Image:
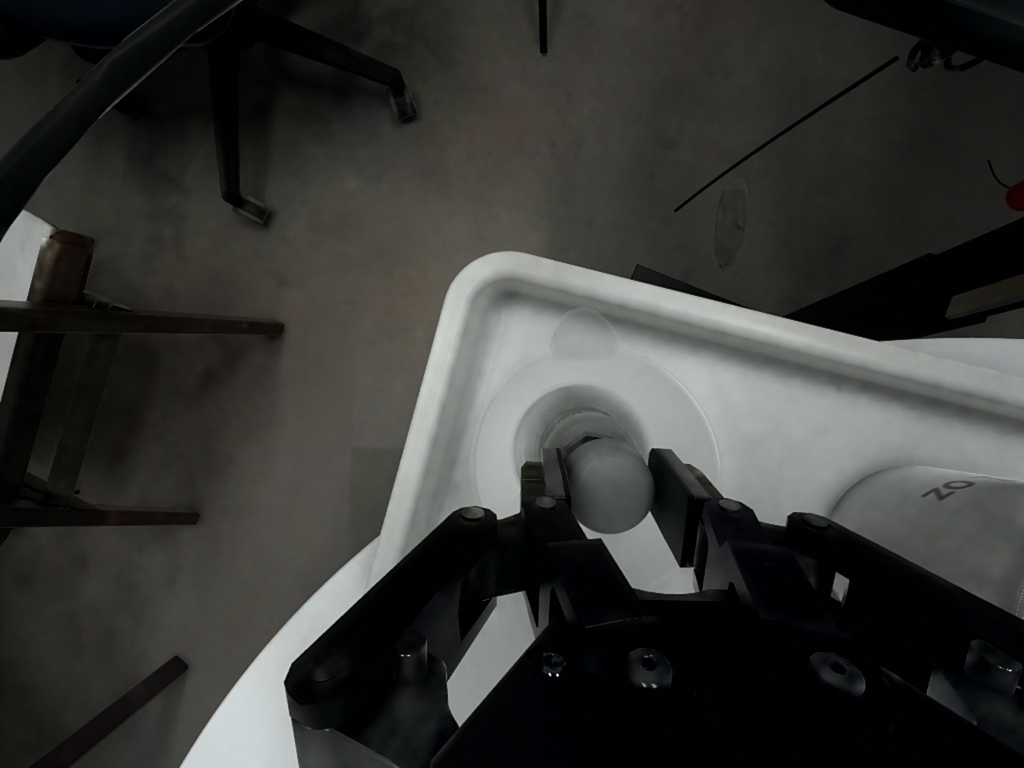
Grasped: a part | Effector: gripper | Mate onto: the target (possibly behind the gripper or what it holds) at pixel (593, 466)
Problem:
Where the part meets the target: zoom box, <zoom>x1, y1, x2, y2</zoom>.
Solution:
<zoom>500, 400, 690, 590</zoom>
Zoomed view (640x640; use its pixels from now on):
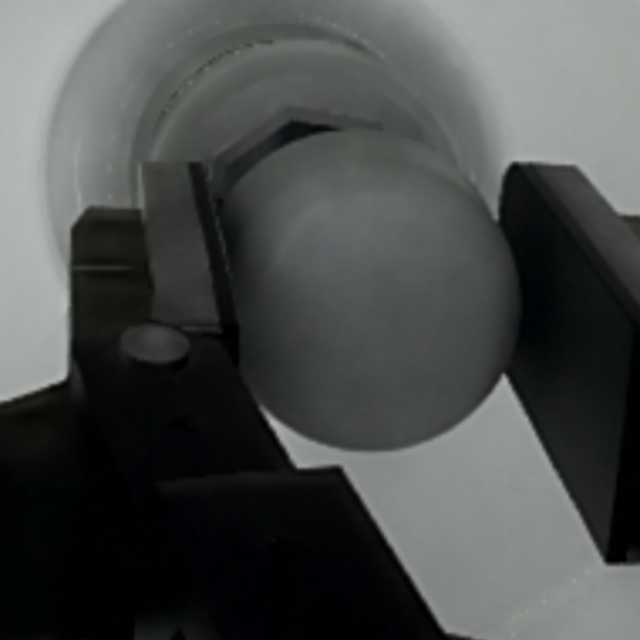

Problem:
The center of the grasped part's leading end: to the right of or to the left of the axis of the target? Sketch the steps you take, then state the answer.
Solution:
Leading end at (353, 280), target at (316, 224)
Gap along the axis ≈ 5.1 mm
Pushed straight on, it lands at (348, 274)
Its miss has a component of 32.1 px to the right
Scale that way ≈ 9.67 px/mm
Offset = 32.1 / 9.67 = 3.3 mm
Answer: right

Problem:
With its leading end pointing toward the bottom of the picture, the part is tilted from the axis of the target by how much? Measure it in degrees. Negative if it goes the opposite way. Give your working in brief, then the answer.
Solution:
Leading end at (353, 280)
10 mm back along its center line: (373, 310)
If it were straight, that would be at (363, 295)
The difference has a component of 14.6 px toward the bottom of the picture
At about 10.62 px/mm, that's 14.6 / 10.62 = 1.4 mm
Its rear end leans asin(1.4 / 10) = 8° that way, so its leading end points toward the top of the picture
Answer: -8

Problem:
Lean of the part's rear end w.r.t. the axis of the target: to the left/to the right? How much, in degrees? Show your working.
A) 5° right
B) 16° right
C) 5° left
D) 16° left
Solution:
Leading end at (353, 280)
10 mm back along its center line: (373, 310)
If it were straight, that would be at (363, 295)
The difference has a component of 9.7 px to the right
At about 10.65 px/mm, that's 9.7 / 10.65 = 0.9 mm
Its rear end leans asin(0.9 / 10) = 5° that way, so its leading end points to the left
Answer: A

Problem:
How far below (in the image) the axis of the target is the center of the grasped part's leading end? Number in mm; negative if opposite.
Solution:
5.1

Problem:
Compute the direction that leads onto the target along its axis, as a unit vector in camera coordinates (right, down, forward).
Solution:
[0.09, 0.06, 0.99]
